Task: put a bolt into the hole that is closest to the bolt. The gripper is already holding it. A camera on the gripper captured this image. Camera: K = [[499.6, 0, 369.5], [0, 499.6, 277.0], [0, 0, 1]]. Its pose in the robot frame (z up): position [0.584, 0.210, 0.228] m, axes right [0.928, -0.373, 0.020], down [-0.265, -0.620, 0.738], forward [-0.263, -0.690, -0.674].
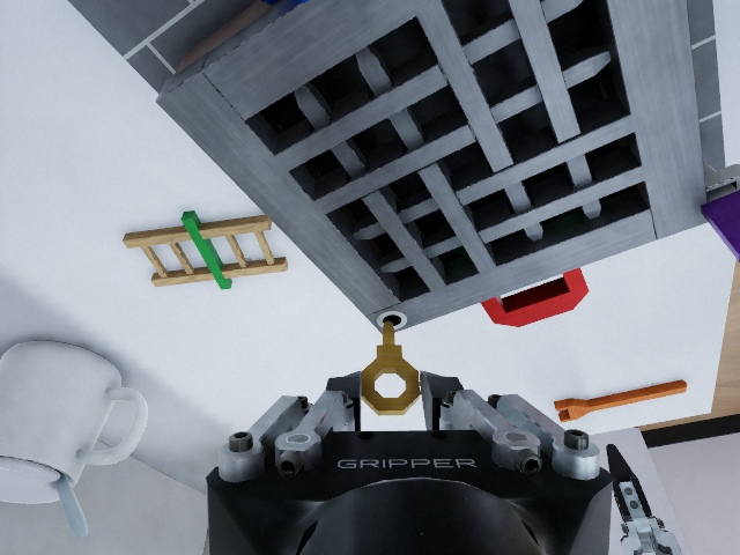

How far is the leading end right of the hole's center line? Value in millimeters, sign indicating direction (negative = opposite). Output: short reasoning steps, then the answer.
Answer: Leading end at (388, 322), hole at (392, 320)
Gap along the axis ≈ 3.3 mm
Pushed straight in, it lands at (387, 317)
Its miss has a component of 4.0 px left
Scale that way ≈ 2.02 px/mm
Offset = 4.0 / 2.02 = 2.0 mm
Final answer: -2.0
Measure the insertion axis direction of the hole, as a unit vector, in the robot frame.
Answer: [0.00, 0.00, -1.00]
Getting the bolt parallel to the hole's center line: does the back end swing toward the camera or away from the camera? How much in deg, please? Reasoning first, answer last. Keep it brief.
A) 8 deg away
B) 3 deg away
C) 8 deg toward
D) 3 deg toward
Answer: If it were straight, the bolt would be seen about 53° from end-on
It's seen about 61° from end-on
Its back end leans 61 - 53 = 8° away from the camera, so its leading end points toward the camera
Final answer: C
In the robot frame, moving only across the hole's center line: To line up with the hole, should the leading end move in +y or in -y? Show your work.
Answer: Move right ≈ 2.0 mm, along [0.95, -0.31, 0.00]
Move away from the camera ≈ 2.8 mm, along [-0.31, -0.95, 0.00]
y: 2.0 × -0.31 + 2.8 × -0.95 = -3.3 mm
Final answer: -y
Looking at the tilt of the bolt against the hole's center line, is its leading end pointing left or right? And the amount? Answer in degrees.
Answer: 1 deg right
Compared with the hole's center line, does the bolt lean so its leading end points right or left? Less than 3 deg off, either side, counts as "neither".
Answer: neither
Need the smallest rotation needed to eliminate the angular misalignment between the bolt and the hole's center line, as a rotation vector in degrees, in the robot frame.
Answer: [-7, 4, 0]
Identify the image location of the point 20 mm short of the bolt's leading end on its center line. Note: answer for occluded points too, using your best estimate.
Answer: (389, 360)
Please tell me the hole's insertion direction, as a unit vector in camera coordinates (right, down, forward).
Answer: [-0.02, -0.74, 0.67]
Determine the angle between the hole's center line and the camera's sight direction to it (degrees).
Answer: 53
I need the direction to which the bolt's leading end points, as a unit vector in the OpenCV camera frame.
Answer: [-0.01, -0.82, 0.57]
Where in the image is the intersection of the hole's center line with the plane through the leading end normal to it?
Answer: (392, 325)
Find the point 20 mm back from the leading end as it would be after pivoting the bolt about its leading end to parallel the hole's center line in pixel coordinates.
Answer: (390, 357)
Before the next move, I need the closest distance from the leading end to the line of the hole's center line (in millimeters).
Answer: 3.5
